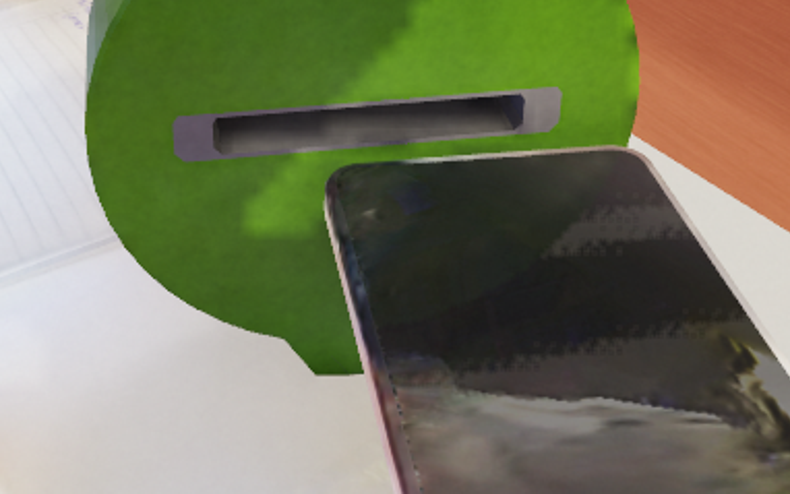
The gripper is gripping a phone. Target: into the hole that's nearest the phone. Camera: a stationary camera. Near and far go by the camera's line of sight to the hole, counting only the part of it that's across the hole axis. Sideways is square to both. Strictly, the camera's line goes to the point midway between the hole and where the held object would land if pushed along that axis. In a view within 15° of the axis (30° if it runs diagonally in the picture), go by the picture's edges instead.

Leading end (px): (481, 168)
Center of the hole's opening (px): (371, 124)
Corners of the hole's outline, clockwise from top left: (212, 118), (525, 93), (522, 129), (213, 155)
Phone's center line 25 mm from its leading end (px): (511, 232)
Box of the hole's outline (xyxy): [212, 93, 525, 155]
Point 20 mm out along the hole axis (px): (387, 170)
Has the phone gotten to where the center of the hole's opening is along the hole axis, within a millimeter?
No
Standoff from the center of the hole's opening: 20.2 mm
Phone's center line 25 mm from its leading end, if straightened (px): (512, 233)
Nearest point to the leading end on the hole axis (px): (387, 170)
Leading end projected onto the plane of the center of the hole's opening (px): (459, 122)
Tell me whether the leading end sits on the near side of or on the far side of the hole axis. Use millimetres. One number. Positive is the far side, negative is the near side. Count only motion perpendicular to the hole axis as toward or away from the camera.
9.6
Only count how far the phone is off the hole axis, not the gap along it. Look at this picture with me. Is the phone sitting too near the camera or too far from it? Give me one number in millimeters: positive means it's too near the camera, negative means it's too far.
-9.6 mm
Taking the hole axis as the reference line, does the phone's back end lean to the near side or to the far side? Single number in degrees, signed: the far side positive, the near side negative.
-1
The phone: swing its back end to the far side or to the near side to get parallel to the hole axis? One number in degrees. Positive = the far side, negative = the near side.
1
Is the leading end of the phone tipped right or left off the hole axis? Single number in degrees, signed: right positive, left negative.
0
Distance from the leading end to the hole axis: 22.2 mm
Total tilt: 1°
